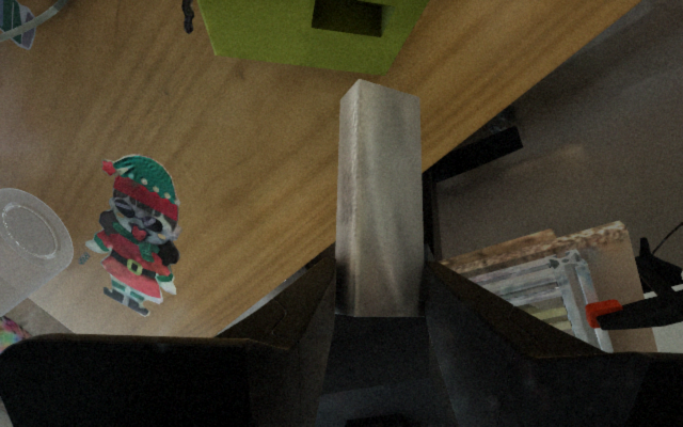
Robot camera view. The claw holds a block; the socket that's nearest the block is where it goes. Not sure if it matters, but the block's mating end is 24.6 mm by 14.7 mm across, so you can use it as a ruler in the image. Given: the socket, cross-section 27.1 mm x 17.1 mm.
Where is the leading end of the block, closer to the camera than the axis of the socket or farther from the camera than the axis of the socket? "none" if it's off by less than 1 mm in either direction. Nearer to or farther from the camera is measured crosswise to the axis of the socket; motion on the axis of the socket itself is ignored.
farther

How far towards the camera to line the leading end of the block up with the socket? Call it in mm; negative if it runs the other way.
5.5

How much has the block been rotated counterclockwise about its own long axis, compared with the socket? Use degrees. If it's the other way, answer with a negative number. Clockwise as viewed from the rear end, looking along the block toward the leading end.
-14

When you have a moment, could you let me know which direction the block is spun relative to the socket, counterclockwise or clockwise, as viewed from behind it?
Clockwise

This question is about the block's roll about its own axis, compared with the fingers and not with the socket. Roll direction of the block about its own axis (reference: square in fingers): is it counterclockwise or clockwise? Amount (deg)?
clockwise, 25°

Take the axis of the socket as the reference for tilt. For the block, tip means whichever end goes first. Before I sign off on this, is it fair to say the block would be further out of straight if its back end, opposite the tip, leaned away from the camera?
No

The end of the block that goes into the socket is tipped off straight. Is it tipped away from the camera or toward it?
away

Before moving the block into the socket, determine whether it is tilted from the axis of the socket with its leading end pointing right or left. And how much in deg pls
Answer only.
0°

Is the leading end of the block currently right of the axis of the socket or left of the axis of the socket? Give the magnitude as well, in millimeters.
right, 10.6 mm

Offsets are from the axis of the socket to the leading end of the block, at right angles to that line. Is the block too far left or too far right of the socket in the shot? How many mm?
Right, 10.6 mm

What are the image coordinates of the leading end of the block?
[379, 98]

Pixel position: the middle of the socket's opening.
[351, 17]

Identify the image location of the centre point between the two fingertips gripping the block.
[374, 275]

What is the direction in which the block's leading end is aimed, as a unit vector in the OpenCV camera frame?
[0.03, -0.97, 0.23]

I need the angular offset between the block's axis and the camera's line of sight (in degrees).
59°

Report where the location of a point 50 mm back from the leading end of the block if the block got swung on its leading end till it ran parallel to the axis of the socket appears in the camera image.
[377, 238]

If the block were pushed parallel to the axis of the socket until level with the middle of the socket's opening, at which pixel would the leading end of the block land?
[380, 27]

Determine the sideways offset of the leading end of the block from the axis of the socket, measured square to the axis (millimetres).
12.0 mm
